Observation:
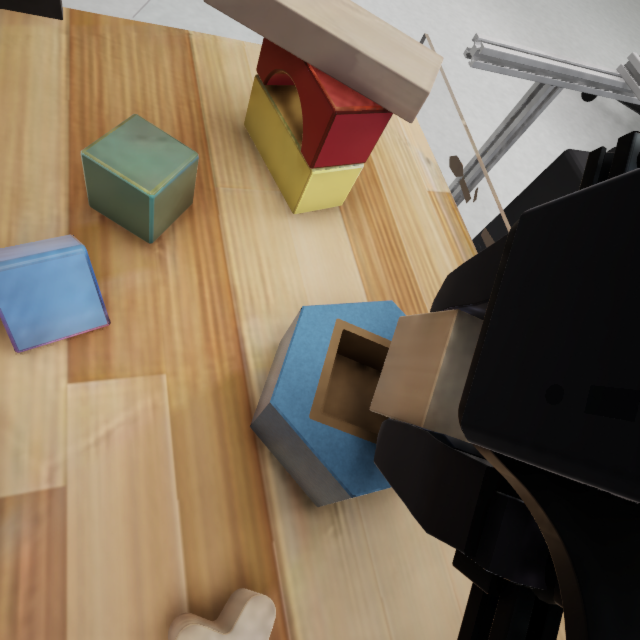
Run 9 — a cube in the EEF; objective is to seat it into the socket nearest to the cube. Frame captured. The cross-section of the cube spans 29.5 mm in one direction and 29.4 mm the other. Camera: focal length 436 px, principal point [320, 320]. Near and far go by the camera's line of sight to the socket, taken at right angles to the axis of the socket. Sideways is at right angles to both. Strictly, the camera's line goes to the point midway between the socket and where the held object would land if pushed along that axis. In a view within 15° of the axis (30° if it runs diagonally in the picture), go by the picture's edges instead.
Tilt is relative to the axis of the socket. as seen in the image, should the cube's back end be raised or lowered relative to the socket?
it should be raised.

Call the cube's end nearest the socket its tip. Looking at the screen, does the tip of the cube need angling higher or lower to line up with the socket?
Lower

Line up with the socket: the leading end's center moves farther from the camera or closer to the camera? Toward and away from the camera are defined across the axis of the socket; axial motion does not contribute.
Closer

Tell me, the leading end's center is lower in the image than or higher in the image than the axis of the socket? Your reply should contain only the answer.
Lower

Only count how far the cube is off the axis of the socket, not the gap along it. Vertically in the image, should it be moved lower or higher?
Higher

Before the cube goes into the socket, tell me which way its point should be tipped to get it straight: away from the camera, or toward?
Toward

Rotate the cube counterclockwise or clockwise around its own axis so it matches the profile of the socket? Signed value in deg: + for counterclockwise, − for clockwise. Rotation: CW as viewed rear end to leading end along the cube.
-3
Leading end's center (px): [425, 378]
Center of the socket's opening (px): [375, 385]
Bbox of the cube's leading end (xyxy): [368, 315, 477, 439]
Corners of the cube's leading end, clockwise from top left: [398, 315], [477, 349], [451, 439], [368, 409]
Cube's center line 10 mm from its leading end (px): [443, 381]
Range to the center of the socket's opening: 14.8 cm
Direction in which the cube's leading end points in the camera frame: [-0.30, 0.05, 0.95]
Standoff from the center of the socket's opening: 17 mm
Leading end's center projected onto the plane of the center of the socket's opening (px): [398, 395]
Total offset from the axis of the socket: 9 mm
